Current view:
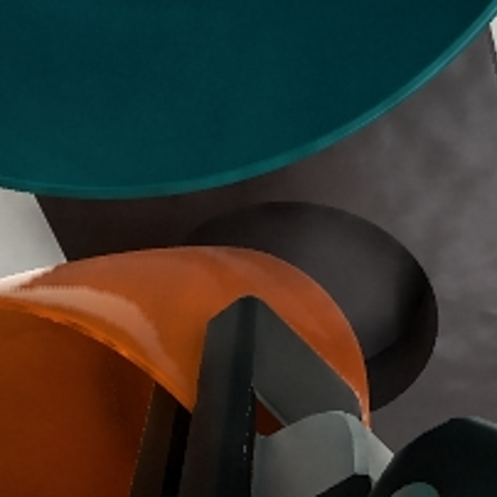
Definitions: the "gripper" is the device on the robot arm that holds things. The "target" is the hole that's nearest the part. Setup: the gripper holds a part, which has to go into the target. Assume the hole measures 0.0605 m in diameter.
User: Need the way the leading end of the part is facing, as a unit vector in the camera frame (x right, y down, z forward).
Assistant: [0.44, -0.09, 0.89]

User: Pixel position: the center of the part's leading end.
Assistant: (243, 369)

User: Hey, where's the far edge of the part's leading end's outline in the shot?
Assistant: (224, 482)

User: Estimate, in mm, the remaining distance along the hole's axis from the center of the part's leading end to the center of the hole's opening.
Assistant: 11.0 mm

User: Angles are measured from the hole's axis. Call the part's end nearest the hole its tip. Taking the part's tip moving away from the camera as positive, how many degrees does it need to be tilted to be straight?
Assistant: -19°

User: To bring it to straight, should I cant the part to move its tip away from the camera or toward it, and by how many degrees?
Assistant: Tip toward the camera, 19°

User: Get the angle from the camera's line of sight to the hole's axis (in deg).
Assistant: 40

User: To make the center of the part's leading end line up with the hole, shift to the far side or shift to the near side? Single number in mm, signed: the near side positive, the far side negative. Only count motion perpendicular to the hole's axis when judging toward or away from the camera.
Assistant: 4.1

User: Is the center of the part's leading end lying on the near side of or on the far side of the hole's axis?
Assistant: far side

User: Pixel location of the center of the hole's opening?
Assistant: (290, 321)

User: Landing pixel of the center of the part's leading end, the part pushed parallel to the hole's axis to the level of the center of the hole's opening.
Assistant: (246, 332)

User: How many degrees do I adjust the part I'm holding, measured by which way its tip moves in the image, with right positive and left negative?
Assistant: -18°

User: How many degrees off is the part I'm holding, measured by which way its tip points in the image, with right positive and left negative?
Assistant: 18°

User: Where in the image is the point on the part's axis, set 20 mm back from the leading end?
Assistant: (204, 409)
